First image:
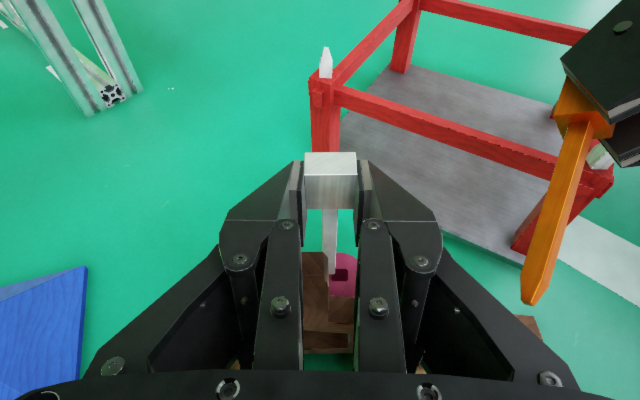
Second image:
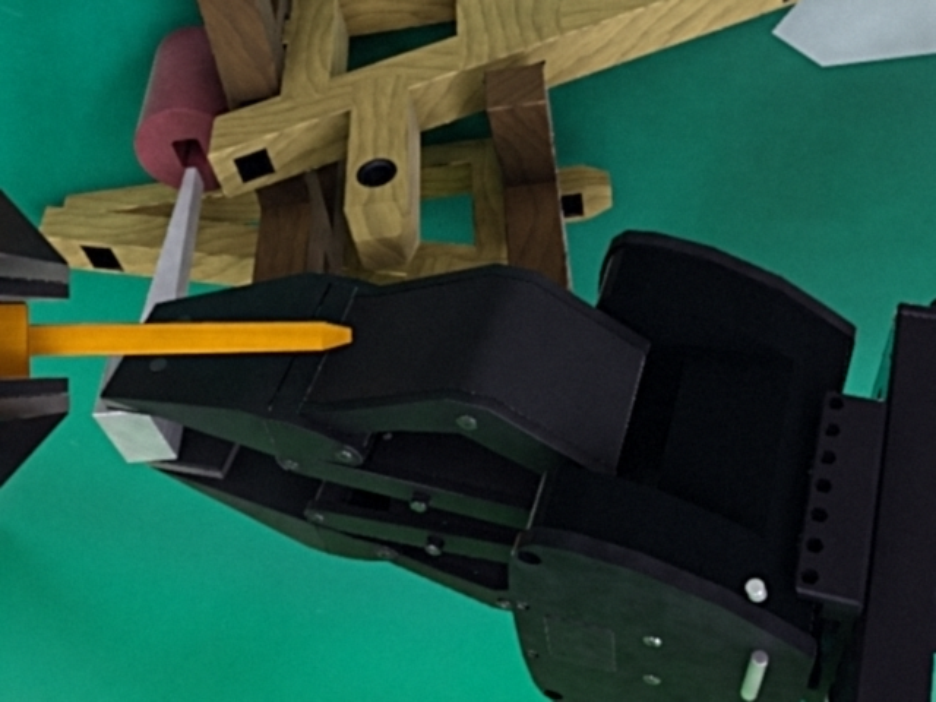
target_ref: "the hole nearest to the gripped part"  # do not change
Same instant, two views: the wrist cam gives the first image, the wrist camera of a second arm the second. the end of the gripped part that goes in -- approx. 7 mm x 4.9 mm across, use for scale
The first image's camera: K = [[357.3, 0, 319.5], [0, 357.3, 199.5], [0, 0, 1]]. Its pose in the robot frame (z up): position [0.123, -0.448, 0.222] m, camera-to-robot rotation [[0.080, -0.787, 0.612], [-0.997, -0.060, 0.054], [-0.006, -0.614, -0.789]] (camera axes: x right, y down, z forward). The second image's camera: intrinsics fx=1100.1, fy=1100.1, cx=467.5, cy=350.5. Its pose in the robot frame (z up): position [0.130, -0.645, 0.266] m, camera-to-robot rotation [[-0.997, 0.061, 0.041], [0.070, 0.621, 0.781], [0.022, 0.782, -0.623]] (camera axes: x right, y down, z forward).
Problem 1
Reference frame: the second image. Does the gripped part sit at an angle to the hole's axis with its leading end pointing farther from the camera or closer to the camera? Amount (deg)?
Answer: closer, 1.1°
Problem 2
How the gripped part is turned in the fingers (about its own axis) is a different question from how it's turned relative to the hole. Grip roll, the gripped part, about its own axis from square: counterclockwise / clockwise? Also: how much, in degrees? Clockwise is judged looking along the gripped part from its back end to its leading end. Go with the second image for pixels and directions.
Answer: counterclockwise, 1.6°
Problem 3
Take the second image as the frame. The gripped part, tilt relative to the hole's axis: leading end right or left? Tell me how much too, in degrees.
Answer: right, 1.3°
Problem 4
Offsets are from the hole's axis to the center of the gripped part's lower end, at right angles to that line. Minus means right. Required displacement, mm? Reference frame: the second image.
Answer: 2.5 mm
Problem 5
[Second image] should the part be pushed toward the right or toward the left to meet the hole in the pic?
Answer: toward the left
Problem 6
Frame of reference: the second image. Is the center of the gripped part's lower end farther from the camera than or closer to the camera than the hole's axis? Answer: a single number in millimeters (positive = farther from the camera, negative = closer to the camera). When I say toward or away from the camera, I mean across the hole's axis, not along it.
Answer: 5.5
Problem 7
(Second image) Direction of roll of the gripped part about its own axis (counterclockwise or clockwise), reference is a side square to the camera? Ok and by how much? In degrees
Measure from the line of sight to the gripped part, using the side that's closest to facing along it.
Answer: counterclockwise, 28.8°
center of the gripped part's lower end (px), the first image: [328, 272]
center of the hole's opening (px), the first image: [339, 274]
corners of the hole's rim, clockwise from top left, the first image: [330, 268], [347, 268], [348, 281], [330, 281]
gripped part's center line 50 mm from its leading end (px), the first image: [329, 219]
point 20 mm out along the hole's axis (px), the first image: [340, 257]
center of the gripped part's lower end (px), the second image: [195, 175]
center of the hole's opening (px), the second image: [190, 153]
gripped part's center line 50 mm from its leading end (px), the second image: [163, 316]
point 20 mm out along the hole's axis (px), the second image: [179, 204]
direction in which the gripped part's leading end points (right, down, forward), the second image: [0.01, -0.79, 0.62]
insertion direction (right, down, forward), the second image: [-0.02, -0.78, 0.62]
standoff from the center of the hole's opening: 2.3 mm
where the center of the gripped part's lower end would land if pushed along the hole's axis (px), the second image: [196, 170]
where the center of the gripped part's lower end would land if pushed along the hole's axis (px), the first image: [328, 274]
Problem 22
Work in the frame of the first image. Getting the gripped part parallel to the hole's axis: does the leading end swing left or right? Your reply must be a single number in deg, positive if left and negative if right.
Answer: 0.5
